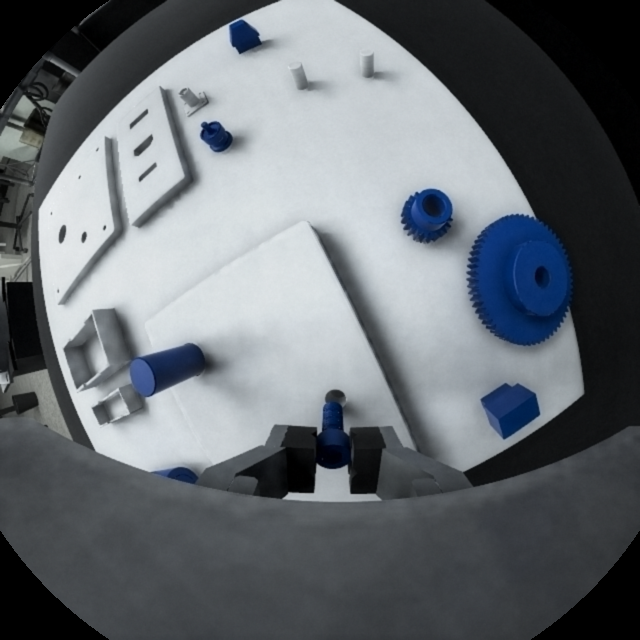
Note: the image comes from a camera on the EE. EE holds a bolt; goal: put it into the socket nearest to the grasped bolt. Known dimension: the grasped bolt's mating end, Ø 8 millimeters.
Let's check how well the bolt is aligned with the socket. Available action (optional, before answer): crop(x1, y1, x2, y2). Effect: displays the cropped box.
crop(290, 370, 400, 480)
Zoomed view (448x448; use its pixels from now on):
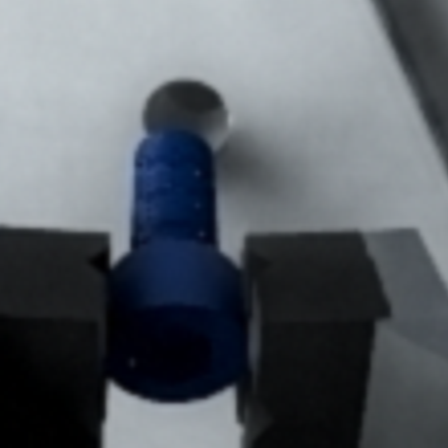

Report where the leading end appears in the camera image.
(174, 157)

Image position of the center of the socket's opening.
(186, 120)

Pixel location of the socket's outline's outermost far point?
(175, 157)

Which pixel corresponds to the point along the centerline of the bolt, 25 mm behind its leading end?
(174, 329)

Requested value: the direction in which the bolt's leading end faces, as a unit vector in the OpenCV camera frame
[0.04, -0.29, 0.96]

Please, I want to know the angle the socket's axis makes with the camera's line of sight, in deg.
22 deg

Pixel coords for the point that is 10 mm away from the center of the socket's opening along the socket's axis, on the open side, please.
(175, 157)

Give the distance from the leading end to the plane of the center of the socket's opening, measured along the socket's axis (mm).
4.6 mm

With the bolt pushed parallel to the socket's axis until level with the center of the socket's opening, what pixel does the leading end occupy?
(179, 140)

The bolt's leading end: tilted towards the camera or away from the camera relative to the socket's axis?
Towards

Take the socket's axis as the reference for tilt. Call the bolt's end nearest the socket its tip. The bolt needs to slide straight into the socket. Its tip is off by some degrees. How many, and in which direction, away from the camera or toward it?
10 degrees, toward the camera.

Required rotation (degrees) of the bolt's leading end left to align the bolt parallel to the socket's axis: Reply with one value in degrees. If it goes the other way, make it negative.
-10

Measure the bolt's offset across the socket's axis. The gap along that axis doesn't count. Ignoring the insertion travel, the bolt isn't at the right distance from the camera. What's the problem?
It's too far from the camera.

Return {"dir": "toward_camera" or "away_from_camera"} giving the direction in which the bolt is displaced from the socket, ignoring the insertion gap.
{"dir": "away_from_camera"}
